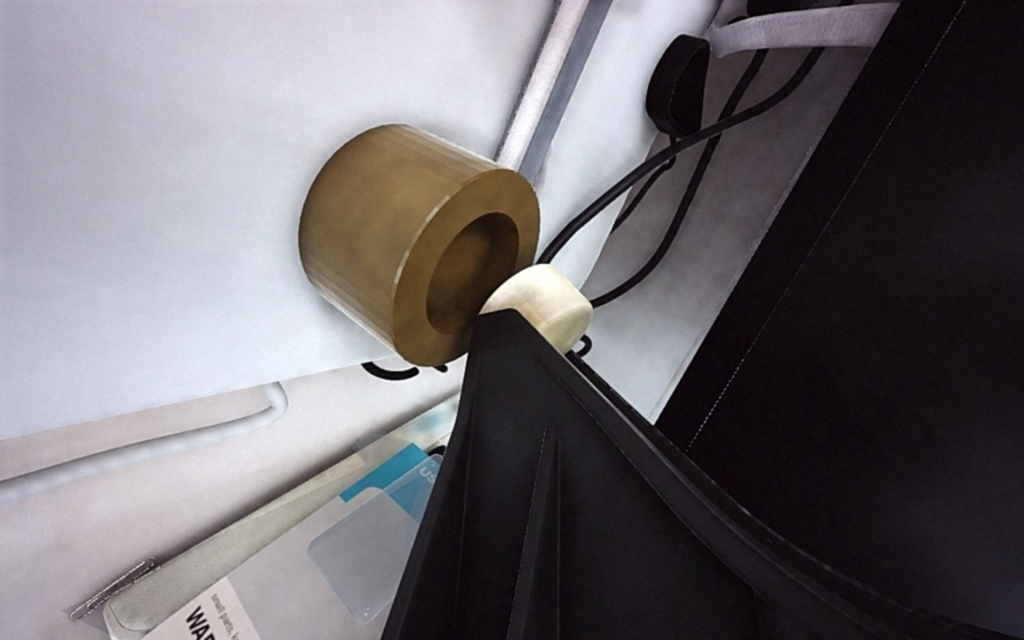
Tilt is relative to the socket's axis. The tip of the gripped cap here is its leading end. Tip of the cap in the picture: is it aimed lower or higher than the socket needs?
higher
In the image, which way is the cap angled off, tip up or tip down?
Tip up
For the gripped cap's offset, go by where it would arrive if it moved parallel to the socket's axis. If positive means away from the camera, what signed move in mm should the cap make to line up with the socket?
-18.0 mm
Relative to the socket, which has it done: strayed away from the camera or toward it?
away
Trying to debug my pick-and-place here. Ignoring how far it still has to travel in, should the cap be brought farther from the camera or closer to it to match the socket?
Closer
